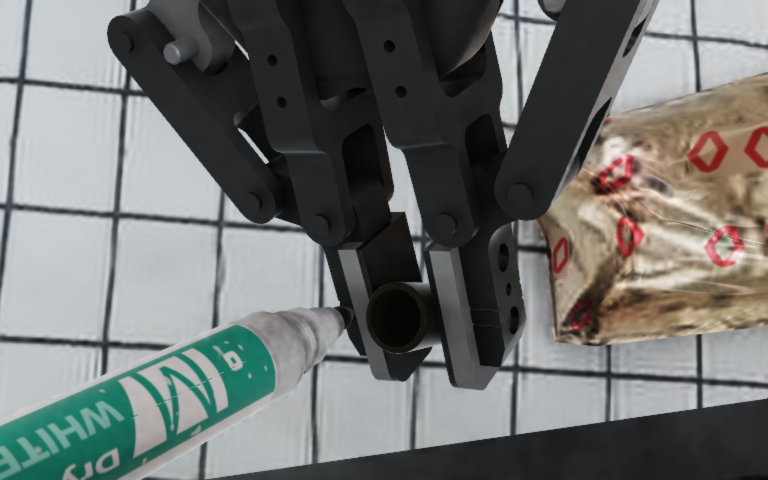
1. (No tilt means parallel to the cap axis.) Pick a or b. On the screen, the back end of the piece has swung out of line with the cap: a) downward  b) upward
a
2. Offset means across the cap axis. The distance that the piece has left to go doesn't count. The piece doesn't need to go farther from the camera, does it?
Yes, it does.
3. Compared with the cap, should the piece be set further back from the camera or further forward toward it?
Further back
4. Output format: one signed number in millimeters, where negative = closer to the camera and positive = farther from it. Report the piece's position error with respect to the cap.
-1.3
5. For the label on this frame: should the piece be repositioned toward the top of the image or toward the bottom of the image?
Bottom
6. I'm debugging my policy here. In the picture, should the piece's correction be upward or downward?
Downward
